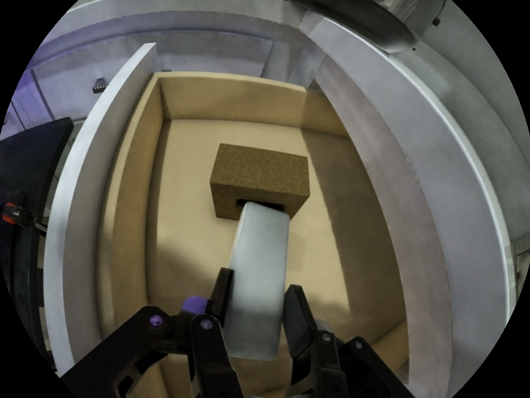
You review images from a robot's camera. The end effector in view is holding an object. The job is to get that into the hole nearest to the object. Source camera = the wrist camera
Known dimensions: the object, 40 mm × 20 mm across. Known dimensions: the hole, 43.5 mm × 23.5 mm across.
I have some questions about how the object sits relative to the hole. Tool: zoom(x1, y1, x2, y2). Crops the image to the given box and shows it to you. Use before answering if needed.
zoom(160, 138, 420, 398)
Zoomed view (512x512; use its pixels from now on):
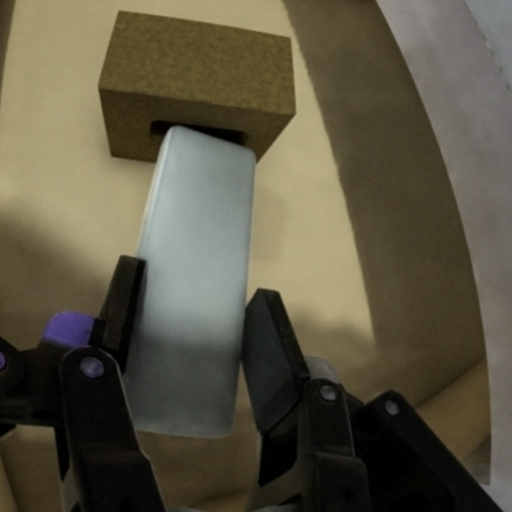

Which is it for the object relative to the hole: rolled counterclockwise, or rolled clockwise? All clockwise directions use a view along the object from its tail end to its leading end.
clockwise

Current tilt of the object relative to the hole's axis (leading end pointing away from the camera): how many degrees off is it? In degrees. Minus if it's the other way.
14

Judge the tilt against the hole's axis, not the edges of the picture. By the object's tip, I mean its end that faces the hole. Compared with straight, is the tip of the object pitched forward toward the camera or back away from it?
The tip is pitched back away from the camera.

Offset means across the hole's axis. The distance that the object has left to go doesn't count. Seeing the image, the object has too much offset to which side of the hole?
The right

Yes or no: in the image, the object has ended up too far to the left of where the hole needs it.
No

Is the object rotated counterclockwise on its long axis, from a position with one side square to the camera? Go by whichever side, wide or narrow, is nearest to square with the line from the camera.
no

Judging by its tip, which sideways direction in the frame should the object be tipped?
Left

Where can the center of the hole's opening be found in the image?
(198,137)

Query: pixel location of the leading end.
(209,146)

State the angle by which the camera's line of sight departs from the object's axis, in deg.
52°

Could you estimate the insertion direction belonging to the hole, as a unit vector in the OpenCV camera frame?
[0.07, -0.88, 0.47]

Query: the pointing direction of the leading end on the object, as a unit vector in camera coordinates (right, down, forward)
[0.12, -0.73, 0.67]

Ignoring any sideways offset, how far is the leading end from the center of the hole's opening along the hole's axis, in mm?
4 mm

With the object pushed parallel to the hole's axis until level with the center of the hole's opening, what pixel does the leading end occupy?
(209,138)
